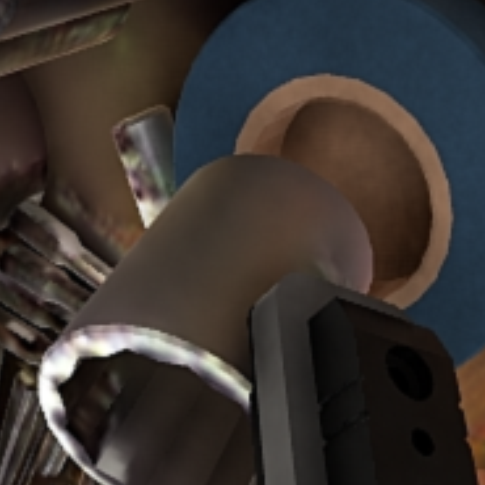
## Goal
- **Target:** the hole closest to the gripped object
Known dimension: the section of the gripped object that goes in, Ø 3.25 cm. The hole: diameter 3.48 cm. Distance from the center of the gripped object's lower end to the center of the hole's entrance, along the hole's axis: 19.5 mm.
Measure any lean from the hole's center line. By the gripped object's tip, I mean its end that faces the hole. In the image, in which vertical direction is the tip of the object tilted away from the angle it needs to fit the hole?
Up

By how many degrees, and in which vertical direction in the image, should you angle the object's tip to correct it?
16.6° down

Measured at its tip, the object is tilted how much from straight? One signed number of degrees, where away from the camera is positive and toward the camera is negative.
+3.2°

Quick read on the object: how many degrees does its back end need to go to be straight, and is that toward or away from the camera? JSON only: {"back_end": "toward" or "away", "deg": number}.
{"back_end": "away", "deg": 3.2}

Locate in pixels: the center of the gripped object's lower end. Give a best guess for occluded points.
(269, 251)

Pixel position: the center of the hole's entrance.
(333, 206)

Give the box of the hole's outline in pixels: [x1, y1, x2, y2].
[246, 96, 432, 304]

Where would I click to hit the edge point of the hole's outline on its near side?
(414, 152)

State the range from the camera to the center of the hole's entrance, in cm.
14.9 cm

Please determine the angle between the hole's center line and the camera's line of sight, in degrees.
35.1°

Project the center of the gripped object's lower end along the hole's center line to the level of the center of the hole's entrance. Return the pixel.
(332, 209)
